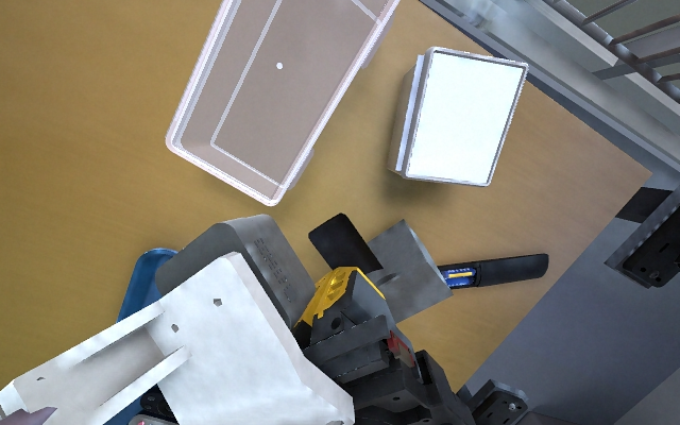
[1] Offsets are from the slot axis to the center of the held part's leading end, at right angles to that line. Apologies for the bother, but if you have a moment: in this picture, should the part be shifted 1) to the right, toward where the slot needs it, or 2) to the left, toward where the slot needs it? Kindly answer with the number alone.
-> 1
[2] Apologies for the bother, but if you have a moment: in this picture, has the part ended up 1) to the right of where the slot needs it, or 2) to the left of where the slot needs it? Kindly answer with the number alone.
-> 2
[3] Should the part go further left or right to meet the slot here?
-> right
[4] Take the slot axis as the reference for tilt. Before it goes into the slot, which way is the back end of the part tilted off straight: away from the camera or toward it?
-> The back end is tilted 5° away from the camera.
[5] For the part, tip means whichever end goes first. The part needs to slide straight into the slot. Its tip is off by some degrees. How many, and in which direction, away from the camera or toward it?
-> 5 degrees, toward the camera.
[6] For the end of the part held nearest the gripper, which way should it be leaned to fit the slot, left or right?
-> left
